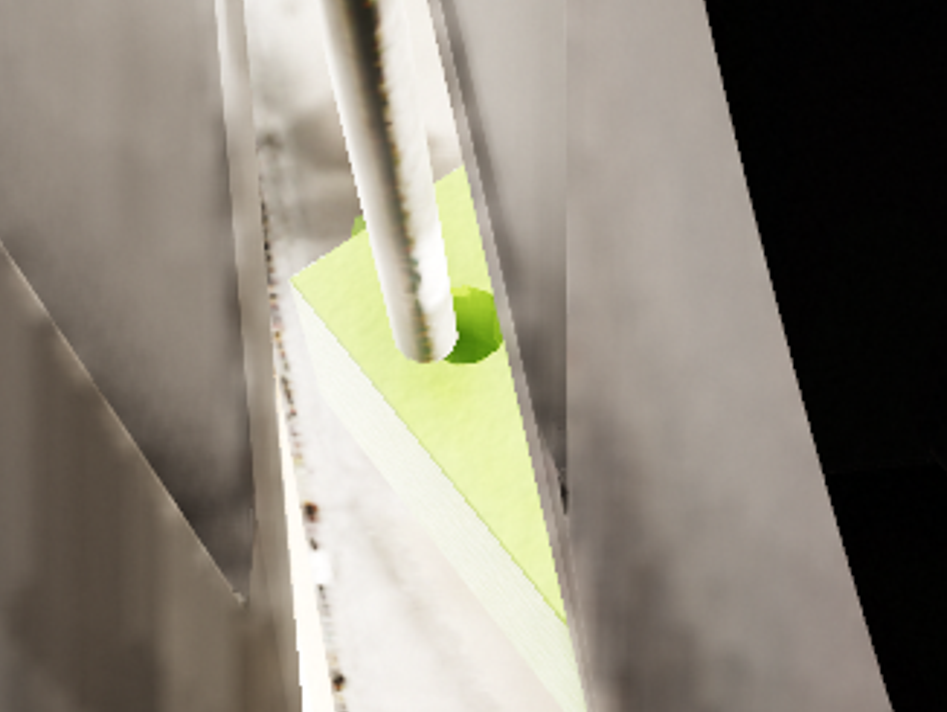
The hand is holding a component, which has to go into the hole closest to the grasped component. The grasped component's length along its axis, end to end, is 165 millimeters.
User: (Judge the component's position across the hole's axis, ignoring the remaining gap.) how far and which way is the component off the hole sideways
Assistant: 4.2 mm left
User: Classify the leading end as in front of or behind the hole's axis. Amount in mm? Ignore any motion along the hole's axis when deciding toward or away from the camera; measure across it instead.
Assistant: in front, 5.2 mm
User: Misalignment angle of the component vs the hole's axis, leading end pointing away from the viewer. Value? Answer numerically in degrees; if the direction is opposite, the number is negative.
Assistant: 5.8
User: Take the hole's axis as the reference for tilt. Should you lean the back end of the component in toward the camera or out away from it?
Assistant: away
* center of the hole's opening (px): (462,324)
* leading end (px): (425,334)
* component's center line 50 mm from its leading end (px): (382,112)
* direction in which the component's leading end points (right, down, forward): [0.20, 0.52, 0.83]
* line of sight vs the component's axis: 22.4 deg
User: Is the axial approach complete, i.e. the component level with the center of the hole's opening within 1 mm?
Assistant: no
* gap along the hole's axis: 8.5 mm
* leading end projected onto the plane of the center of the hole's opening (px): (431,369)
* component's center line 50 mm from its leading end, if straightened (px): (380,63)
